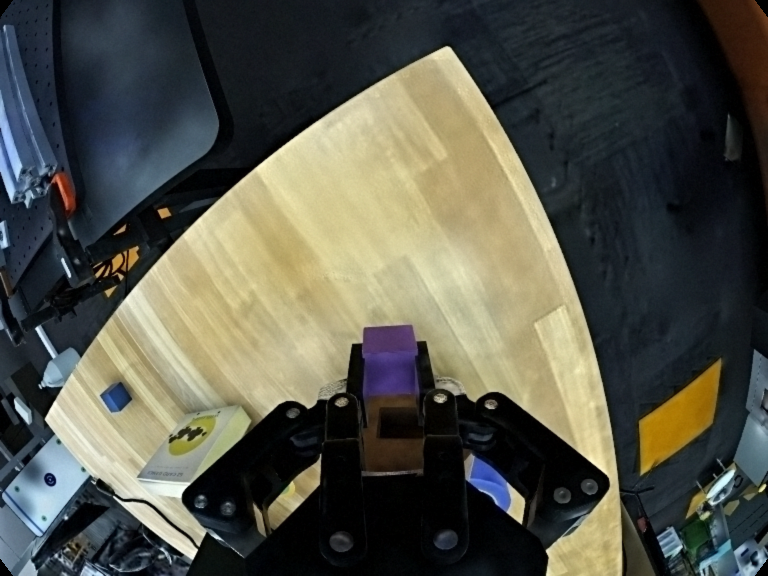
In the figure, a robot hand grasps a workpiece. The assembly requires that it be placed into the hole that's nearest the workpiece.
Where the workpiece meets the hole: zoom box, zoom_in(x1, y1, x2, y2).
zoom_in(310, 290, 500, 480)
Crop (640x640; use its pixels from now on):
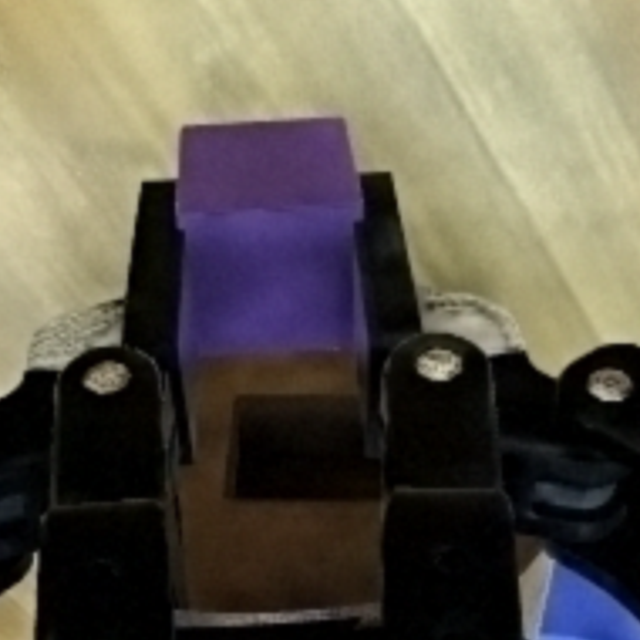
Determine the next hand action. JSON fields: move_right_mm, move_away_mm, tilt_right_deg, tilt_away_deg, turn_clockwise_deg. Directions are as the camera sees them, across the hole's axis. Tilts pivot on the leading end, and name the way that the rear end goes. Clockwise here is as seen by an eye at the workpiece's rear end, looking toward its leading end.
{"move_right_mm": 4.6, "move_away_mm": 4.1, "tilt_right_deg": 0, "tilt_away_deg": 2, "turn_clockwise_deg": 5}
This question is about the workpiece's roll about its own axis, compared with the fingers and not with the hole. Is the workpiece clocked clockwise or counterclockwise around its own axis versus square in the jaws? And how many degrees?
counterclockwise, 1.5°
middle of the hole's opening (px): [306, 445]
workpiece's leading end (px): [273, 301]
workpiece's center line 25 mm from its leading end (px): [266, 164]
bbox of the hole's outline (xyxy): [221, 394, 386, 499]
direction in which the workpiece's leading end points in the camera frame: [0.05, 0.93, 0.37]
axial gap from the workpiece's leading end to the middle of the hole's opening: 35 mm
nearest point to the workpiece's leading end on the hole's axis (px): [302, 285]
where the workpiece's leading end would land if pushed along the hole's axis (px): [280, 461]
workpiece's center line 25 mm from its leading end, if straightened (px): [267, 161]
